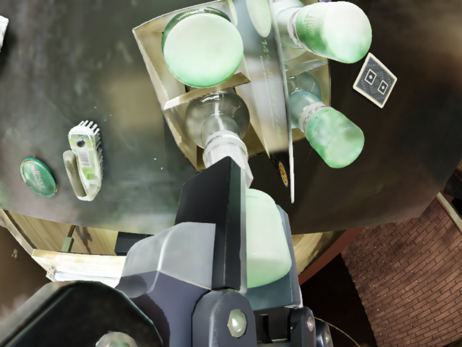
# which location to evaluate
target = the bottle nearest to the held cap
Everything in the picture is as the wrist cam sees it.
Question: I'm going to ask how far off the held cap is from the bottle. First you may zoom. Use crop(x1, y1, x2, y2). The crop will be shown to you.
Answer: crop(60, 30, 320, 290)
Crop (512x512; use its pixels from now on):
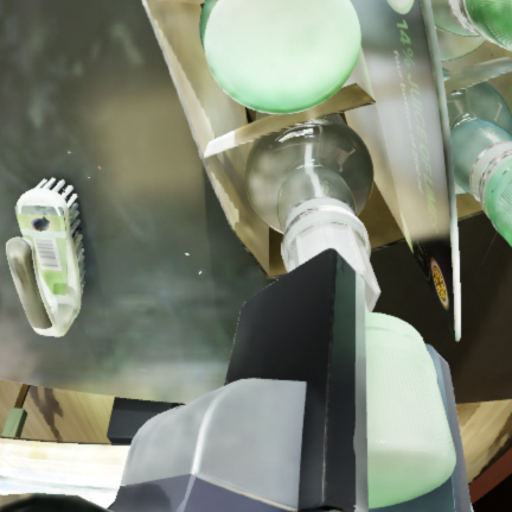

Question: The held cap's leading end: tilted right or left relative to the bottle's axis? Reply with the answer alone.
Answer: Right

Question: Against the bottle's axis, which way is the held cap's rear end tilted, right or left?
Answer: Left

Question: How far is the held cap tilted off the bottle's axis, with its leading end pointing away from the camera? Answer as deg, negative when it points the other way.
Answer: 1.3

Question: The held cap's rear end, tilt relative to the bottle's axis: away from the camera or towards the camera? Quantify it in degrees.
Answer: Towards, 1.3 degrees

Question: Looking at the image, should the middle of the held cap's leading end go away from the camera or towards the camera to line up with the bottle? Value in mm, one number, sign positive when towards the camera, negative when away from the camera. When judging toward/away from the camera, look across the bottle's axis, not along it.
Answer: -8.8

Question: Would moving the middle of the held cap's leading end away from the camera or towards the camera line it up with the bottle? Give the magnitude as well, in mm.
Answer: Away, 8.8 mm
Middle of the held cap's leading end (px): x=355, y=362
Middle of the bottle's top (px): x=337, y=300
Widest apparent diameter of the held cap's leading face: 142 px
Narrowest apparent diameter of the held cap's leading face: 90 px
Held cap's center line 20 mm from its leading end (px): x=368, y=468
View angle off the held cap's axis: 51.4 degrees
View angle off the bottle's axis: 43.2 degrees
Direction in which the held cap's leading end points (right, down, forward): [-0.07, -0.63, 0.77]
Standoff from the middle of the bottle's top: 25.9 mm
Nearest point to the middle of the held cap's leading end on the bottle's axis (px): x=359, y=390
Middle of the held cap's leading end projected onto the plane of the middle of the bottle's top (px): x=333, y=271
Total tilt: 5.1 degrees
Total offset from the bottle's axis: 8.8 mm
